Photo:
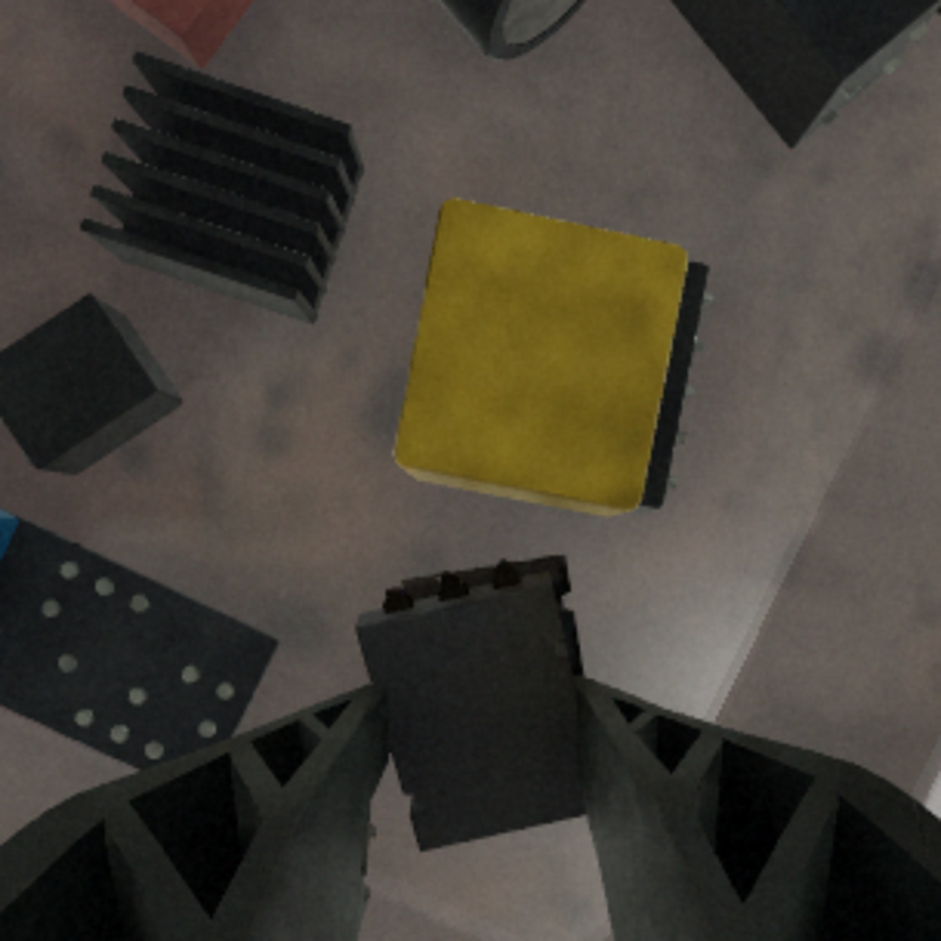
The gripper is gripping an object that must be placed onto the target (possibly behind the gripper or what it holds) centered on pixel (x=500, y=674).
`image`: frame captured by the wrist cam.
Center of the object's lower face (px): (483, 703)
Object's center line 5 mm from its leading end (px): (483, 724)
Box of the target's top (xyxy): [399, 552, 599, 795]
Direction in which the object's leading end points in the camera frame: [-0.05, -0.28, 0.96]
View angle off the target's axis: 7°

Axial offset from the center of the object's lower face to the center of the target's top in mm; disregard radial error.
Unclear from nearly end-on: probably 7 to 19 mm. A look from the side would help.
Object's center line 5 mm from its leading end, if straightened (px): (482, 712)

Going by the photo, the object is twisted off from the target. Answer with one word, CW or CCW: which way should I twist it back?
CW

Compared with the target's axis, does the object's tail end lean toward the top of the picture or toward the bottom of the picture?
Down

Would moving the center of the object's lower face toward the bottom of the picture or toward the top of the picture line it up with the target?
Up

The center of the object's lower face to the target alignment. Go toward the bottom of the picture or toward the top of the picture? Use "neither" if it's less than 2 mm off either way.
neither

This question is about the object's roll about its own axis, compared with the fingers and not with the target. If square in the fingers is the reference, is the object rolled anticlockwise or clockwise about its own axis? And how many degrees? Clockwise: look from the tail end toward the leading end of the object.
Anticlockwise, 12°
